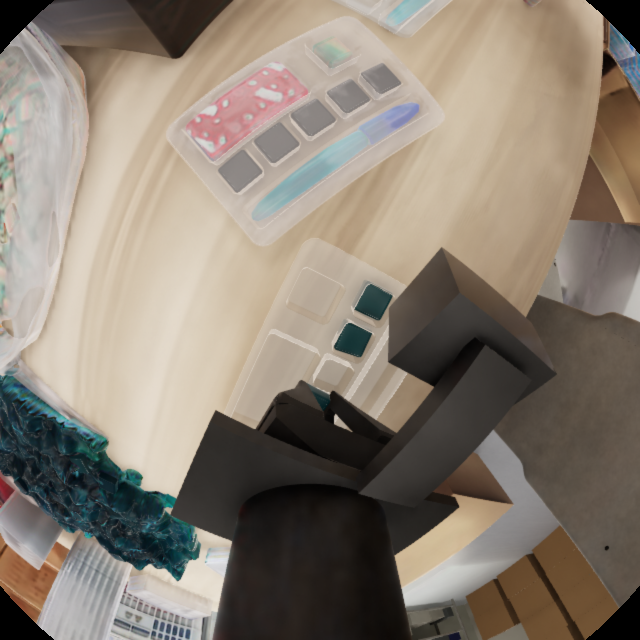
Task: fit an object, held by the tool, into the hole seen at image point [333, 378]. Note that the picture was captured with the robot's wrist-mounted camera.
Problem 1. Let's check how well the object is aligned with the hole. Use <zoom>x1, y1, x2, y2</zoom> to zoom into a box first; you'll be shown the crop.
<zoom>210, 320, 370, 480</zoom>
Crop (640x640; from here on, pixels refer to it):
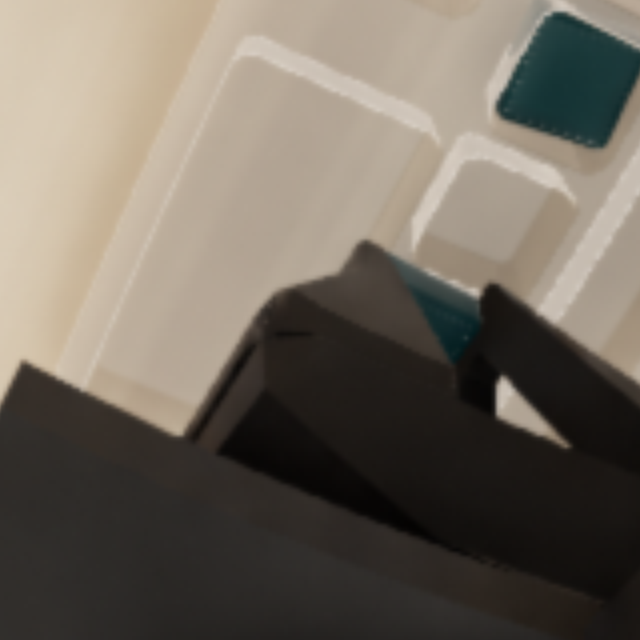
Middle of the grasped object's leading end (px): (401, 313)
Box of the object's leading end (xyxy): [320, 242, 483, 379]
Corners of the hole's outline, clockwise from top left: (468, 150), (585, 201), (518, 309), (403, 263)
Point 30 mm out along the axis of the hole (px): (518, 331)
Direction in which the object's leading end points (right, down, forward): [0.00, -0.29, 0.96]
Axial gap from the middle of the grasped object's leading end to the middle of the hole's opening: 3.6 mm
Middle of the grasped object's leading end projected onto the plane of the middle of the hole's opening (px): (400, 302)
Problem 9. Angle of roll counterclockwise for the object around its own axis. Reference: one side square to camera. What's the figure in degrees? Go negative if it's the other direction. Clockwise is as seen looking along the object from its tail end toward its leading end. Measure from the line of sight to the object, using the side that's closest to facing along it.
-27
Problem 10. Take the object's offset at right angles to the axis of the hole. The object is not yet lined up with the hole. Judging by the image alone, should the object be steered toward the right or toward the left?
Toward the right
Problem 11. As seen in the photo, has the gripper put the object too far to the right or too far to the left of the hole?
It has put it too far to the left.
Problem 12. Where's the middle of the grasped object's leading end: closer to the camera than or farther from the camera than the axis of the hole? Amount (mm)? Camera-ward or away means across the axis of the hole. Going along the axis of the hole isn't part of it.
10.6 mm farther
